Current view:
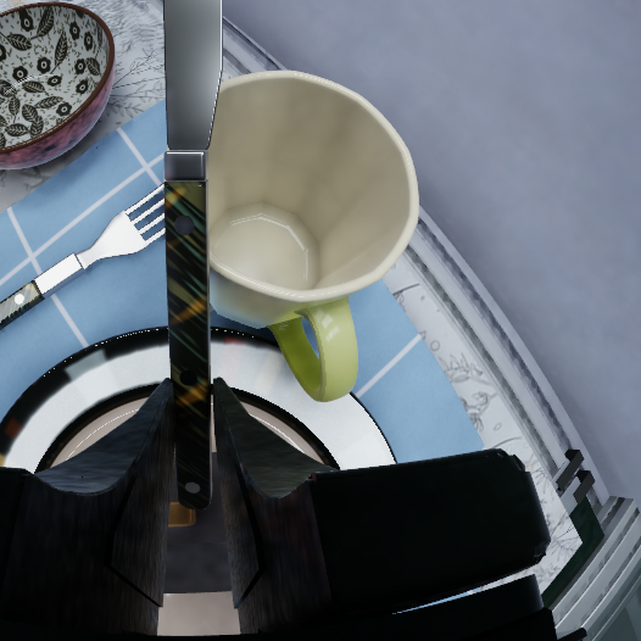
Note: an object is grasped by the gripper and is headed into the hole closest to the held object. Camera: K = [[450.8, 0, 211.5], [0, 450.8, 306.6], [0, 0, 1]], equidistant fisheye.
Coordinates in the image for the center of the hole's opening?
(171, 514)
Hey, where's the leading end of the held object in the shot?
(195, 503)
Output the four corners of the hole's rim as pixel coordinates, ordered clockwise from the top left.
(153, 504), (190, 504), (191, 523), (152, 524)
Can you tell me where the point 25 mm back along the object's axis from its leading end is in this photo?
(193, 455)
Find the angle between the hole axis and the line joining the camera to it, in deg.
42.8 degrees
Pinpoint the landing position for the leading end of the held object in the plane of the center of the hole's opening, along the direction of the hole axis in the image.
(195, 510)
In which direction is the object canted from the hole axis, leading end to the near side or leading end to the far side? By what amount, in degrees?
Far side, 0.8 degrees
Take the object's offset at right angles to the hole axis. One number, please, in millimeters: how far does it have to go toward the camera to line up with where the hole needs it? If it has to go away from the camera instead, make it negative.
+1.7 mm
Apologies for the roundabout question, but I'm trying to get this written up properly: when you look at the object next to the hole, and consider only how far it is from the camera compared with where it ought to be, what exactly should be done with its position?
Move it closer to the camera
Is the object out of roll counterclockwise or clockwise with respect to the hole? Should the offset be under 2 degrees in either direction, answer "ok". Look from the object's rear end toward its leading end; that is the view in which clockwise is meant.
Clockwise
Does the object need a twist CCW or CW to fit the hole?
It needs a 10.4° twist CCW.
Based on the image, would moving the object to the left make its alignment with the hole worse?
No
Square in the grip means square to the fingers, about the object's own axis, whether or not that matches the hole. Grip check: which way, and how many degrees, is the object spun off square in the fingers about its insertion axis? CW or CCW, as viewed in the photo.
CW 8.4°
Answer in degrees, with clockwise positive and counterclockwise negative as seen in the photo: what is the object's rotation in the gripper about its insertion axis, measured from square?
+8.4°
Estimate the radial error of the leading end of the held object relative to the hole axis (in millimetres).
9.3 mm
